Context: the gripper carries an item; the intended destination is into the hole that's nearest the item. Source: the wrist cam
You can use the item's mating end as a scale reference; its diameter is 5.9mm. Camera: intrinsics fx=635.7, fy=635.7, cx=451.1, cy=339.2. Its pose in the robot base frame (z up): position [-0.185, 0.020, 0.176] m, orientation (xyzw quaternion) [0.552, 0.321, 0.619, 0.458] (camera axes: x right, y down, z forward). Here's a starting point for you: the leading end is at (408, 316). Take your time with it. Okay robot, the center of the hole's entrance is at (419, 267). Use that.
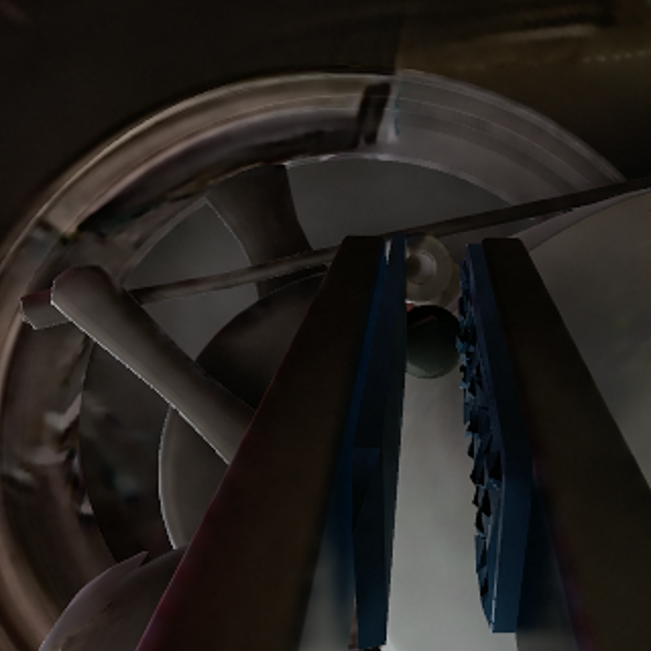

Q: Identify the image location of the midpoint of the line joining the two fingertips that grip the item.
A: (432, 299)
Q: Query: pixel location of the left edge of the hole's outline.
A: (404, 267)
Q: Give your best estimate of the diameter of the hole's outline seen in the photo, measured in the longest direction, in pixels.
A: 30
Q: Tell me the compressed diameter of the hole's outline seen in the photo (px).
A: 30
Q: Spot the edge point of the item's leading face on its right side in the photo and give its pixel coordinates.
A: (422, 316)
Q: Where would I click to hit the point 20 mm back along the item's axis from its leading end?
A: (418, 329)
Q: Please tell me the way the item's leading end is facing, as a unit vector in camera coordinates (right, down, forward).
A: [-0.16, -0.16, 0.97]
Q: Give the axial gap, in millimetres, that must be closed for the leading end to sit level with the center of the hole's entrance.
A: Can't tell exactly when looking along the axis: probably 0 to 10 mm. A side view would help.
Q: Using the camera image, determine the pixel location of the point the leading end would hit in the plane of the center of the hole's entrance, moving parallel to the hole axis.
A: (407, 315)
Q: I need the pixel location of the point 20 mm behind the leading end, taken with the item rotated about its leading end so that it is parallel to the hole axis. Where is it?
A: (419, 326)
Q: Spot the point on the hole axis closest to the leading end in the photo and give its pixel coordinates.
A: (420, 267)
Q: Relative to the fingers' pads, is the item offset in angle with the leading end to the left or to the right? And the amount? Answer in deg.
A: 7.0° left
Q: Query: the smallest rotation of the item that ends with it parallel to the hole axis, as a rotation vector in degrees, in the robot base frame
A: [0, -1, -1]
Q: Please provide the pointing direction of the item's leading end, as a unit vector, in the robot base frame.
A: [0.98, -0.19, -0.02]
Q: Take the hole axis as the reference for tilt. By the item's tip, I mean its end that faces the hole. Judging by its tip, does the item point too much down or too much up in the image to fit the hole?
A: up
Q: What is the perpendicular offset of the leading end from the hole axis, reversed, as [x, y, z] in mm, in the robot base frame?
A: [1.4, 6.4, -8.4]
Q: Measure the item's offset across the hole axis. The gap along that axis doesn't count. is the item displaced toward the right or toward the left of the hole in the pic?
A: toward the left
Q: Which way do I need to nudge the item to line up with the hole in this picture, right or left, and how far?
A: Right, 2.7 mm
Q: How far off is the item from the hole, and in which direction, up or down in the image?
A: 10.3 mm down
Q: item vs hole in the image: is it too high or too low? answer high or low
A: low
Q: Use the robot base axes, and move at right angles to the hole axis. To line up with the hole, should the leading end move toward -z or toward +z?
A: -z
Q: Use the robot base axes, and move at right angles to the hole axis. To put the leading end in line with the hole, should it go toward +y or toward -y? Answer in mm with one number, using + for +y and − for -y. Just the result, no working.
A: +6.4
